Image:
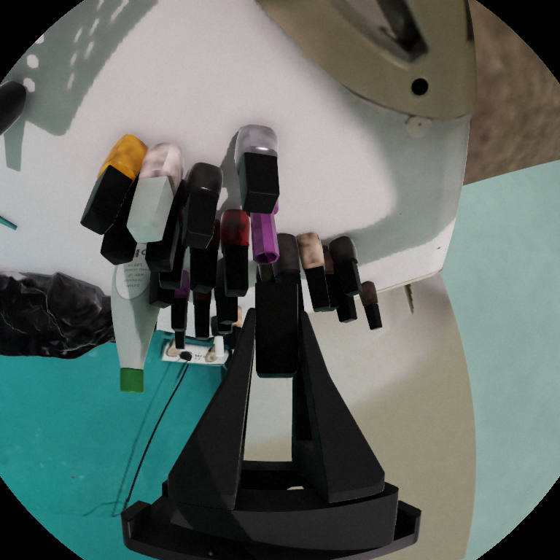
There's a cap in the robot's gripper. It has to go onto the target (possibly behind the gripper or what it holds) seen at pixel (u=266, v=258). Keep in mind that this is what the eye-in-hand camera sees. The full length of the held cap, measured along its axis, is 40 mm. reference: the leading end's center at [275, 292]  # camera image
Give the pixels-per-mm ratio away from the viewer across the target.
0.9
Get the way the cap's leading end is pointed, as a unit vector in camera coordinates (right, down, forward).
[-0.01, -0.85, 0.52]
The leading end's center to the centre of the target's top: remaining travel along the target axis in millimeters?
25 mm
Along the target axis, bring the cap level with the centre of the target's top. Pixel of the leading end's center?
[270, 249]
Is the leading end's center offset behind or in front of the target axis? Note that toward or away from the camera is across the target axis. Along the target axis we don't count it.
in front
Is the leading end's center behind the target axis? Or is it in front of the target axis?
in front
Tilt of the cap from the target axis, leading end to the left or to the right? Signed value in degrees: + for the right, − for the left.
5.8
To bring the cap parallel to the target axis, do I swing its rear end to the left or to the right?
right
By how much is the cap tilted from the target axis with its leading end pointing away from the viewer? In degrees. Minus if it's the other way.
6.8
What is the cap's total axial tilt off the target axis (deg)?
8.9
